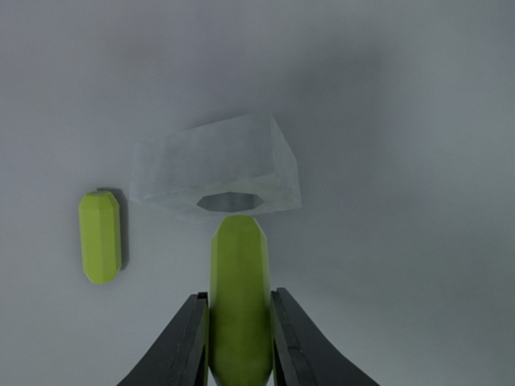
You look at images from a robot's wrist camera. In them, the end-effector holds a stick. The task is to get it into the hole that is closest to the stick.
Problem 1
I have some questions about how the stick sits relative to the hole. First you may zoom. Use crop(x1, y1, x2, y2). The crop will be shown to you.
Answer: crop(60, 66, 380, 386)
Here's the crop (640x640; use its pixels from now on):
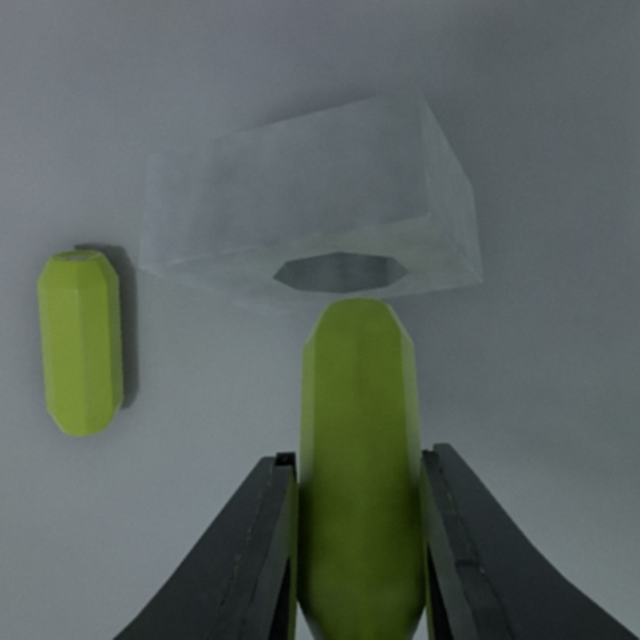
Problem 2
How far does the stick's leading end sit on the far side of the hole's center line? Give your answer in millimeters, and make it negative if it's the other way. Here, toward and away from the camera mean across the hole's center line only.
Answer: +4.5
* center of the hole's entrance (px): (341, 275)
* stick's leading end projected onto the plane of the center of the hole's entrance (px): (356, 281)
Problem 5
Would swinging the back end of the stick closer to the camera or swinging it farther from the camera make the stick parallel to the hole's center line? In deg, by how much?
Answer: 10.3° farther
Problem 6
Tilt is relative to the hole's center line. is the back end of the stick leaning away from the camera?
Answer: no
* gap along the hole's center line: 5.7 mm
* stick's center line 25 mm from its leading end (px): (360, 449)
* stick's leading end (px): (357, 311)
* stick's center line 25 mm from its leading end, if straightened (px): (363, 452)
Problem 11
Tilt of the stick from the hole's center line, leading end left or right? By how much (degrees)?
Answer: 0.9° right
